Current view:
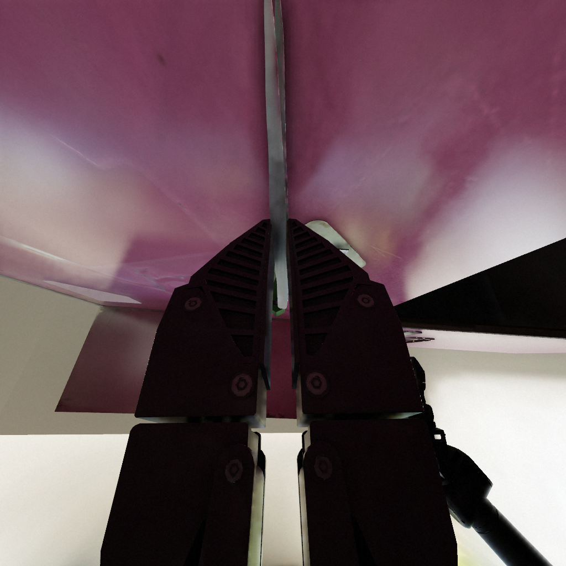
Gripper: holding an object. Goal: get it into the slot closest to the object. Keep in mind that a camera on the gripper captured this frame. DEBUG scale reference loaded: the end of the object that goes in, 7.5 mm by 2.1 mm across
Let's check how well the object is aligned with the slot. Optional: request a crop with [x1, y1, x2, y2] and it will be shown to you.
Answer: [240, 250, 340, 350]
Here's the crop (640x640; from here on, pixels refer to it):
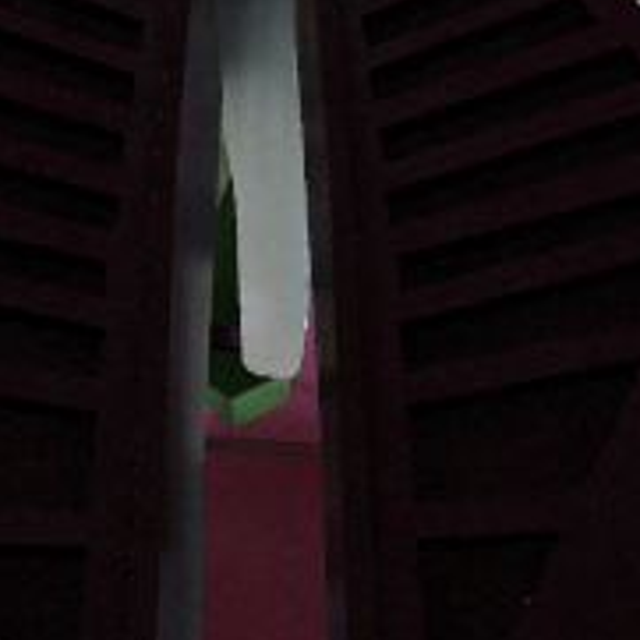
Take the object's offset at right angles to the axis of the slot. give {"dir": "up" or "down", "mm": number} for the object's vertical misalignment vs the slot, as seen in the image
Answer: {"dir": "down", "mm": 6.8}
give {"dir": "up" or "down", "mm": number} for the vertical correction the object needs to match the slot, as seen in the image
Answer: {"dir": "up", "mm": 6.8}
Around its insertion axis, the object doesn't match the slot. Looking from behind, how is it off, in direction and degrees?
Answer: Clockwise by 6°
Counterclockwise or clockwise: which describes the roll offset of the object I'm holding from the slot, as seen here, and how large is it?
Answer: Clockwise, 6°.
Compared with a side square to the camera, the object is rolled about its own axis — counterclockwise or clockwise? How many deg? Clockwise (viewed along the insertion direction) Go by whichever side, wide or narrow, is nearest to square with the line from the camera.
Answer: 10 degrees clockwise
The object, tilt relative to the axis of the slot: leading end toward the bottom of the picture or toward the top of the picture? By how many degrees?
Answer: 15 degrees down
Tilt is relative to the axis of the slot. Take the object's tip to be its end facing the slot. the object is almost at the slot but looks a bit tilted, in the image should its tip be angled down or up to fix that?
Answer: its tip should be angled up.
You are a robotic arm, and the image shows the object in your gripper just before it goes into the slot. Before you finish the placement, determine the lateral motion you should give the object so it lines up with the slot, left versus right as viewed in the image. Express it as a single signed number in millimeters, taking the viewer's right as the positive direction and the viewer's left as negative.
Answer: -5.1 mm
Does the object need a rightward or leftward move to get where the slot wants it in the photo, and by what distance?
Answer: Leftward, 5.1 mm
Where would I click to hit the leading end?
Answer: [272, 369]
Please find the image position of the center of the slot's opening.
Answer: [234, 337]
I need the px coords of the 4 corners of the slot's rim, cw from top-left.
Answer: [202, 323], [269, 325], [268, 352], [200, 349]
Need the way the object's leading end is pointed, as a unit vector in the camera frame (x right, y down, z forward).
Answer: [0.01, 0.60, 0.80]
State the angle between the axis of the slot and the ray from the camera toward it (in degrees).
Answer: 16
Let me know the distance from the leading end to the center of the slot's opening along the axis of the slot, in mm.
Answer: 9.6
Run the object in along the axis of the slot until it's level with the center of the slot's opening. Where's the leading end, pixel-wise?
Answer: [273, 388]
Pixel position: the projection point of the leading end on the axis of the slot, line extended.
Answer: [232, 316]
